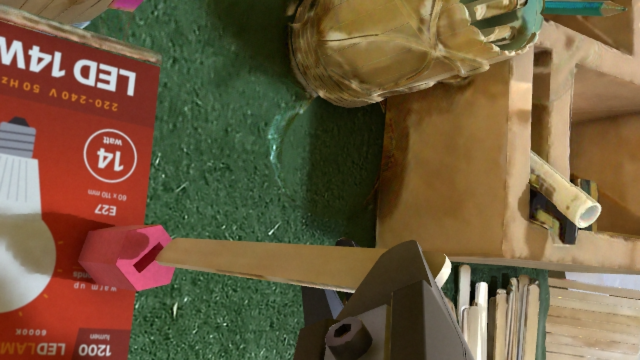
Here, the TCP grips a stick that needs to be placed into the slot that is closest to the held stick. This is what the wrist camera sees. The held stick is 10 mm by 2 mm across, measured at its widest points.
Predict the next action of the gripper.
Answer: Turn the stick 6° clockwise, as seen from its tail end. Shift the stick 2.3 mm toward the bottom of the picture and 1.9 mm toward the viewer. Then guide it straight in.

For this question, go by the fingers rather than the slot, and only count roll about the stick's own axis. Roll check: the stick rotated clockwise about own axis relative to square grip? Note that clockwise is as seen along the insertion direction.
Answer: No

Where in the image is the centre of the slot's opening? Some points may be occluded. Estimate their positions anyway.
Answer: (149, 257)

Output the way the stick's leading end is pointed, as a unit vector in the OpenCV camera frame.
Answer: [-0.57, 0.05, 0.82]

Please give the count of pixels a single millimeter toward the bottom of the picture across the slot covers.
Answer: 3.1

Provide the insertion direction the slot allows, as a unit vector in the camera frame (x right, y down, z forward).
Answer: [-0.58, 0.07, 0.81]

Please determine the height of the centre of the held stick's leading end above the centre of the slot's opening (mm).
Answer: 7.5

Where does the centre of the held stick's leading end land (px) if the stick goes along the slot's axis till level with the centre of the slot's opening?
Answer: (155, 250)
